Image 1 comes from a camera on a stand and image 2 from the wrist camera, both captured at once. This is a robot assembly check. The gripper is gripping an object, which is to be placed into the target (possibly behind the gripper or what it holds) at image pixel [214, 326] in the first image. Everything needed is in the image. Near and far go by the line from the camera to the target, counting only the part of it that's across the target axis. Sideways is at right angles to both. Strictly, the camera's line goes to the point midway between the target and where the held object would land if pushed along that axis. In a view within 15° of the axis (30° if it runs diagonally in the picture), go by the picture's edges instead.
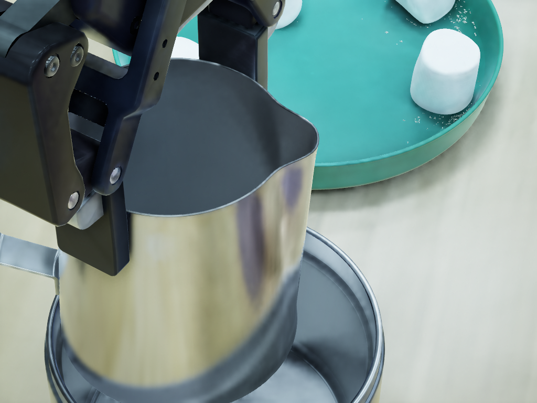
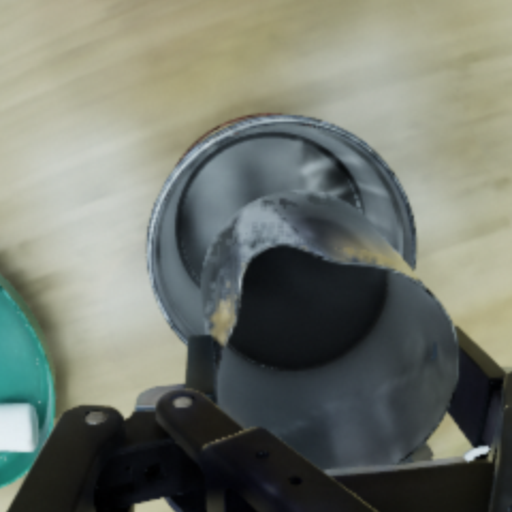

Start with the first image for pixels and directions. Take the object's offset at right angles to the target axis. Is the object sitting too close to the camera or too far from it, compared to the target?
Too far
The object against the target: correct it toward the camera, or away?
toward the camera
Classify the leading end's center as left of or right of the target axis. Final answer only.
Left
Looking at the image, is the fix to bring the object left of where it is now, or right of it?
The fix is to bring it right.
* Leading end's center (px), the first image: [179, 318]
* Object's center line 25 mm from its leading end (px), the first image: [177, 268]
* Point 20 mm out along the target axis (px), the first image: [214, 287]
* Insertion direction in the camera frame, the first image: [-0.02, 0.70, 0.72]
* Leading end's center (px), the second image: [297, 285]
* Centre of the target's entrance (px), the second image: [286, 258]
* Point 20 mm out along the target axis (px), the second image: [292, 272]
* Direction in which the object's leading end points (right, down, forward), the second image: [0.00, -0.30, 0.95]
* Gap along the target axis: 1.6 mm
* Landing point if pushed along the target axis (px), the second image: [296, 284]
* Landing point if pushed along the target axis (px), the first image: [179, 321]
